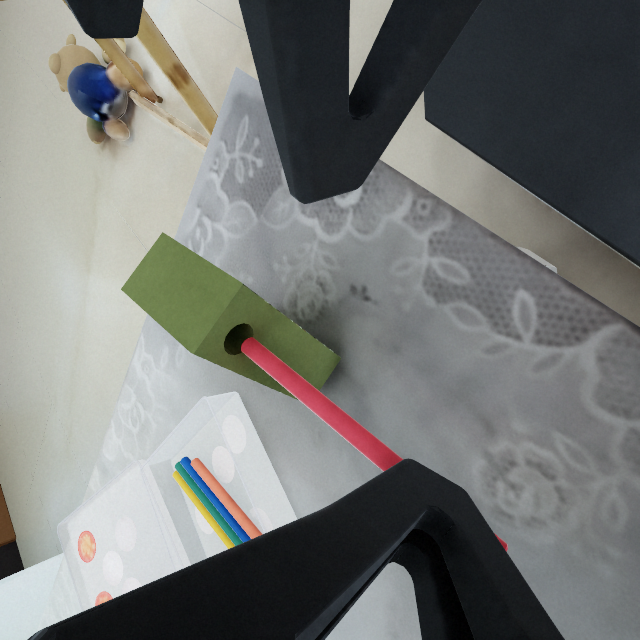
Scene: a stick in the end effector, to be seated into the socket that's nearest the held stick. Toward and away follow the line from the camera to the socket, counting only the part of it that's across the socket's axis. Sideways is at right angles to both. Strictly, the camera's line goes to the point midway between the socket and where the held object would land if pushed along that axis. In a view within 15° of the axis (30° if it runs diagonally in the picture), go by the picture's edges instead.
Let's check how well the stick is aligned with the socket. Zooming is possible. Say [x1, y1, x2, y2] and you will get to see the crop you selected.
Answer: [200, 280, 350, 430]
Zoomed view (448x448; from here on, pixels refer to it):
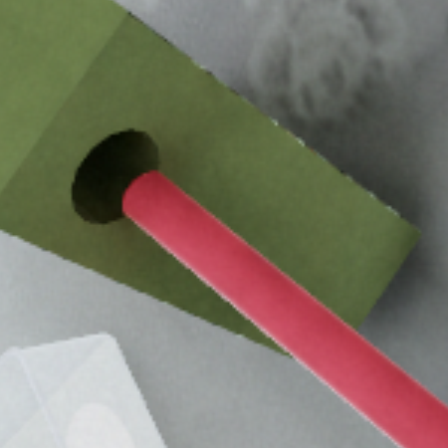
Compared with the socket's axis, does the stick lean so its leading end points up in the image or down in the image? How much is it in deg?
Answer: up, 2°
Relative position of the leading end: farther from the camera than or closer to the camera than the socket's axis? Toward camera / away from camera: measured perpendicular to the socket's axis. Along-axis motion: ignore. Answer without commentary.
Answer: farther
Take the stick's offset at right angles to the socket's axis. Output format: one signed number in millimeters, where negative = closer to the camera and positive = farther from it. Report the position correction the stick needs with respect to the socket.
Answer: -2.9
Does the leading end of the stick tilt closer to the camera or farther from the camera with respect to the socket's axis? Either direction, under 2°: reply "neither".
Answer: closer
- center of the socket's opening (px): (116, 177)
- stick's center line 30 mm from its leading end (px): (385, 394)
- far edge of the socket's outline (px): (144, 198)
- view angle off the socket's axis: 48°
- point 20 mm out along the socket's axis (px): (264, 291)
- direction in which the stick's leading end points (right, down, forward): [-0.74, -0.52, 0.43]
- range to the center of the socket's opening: 11.2 cm
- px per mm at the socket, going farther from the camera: 7.5
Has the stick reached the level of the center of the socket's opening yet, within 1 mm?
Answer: yes
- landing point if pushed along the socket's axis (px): (135, 187)
